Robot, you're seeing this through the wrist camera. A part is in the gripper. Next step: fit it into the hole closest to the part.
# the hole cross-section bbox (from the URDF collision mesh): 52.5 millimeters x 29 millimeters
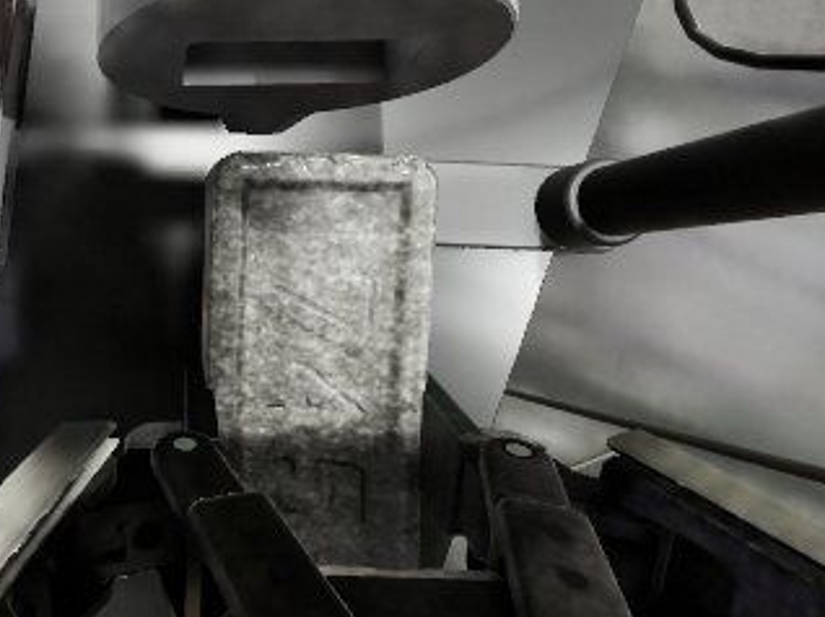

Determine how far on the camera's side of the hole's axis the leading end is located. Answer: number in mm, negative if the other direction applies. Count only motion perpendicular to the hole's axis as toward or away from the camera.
-6

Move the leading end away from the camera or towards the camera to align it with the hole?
Towards

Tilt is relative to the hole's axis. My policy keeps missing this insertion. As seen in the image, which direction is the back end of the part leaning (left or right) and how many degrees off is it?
Left, 3 degrees

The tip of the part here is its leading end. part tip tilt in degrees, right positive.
3

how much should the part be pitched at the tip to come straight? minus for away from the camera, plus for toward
-7°
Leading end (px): (313, 151)
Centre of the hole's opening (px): (294, 64)
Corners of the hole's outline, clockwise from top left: (184, 42), (431, 38), (385, 82), (181, 85)
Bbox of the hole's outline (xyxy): [181, 38, 431, 85]
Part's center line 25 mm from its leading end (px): (310, 255)
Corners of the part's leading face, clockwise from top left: (224, 145), (426, 148), (387, 156), (218, 154)
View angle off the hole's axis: 71°
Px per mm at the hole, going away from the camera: 1.4
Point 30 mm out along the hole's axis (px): (298, 191)
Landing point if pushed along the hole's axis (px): (310, 71)
